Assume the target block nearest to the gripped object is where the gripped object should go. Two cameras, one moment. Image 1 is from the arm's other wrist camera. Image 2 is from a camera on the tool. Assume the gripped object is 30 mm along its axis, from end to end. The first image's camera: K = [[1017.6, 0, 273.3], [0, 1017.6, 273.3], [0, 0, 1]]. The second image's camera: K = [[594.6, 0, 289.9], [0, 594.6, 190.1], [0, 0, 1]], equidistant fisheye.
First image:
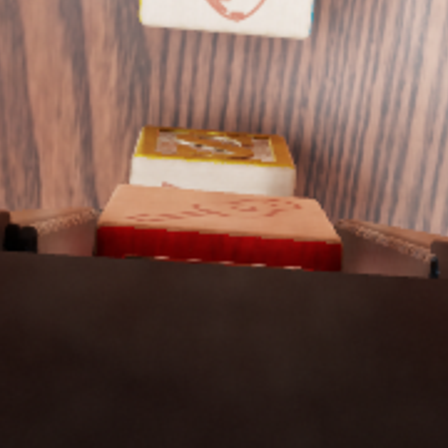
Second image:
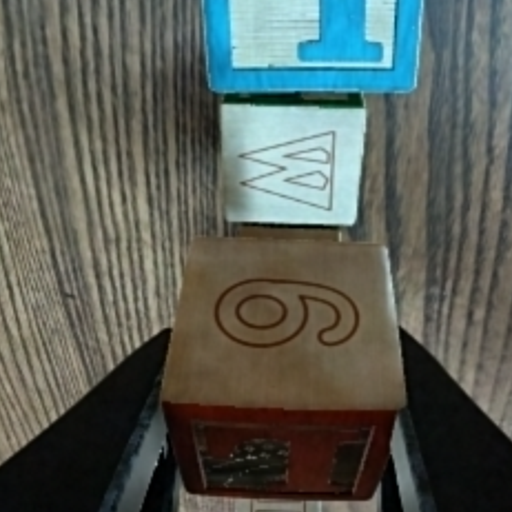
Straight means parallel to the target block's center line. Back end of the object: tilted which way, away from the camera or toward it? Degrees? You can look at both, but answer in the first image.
Toward the camera, 5°

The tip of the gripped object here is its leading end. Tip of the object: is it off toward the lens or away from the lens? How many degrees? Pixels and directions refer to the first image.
Away from the lens, 5°

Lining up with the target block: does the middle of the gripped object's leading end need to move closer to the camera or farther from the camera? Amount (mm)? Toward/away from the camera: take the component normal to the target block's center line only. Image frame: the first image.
farther, 3.7 mm

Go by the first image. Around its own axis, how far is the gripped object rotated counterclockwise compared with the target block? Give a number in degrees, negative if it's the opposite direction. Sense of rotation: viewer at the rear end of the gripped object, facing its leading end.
-1
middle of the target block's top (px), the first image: (209, 240)
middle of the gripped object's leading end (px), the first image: (210, 288)
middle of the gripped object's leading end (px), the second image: (286, 300)
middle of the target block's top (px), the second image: (291, 169)
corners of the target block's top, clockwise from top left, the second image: (218, 103), (367, 108), (355, 227), (223, 223)
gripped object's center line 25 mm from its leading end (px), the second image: (281, 433)
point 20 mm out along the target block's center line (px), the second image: (288, 226)
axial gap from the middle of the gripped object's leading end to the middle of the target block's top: 35.9 mm
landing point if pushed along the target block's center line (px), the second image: (291, 184)
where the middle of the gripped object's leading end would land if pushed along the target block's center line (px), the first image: (210, 221)
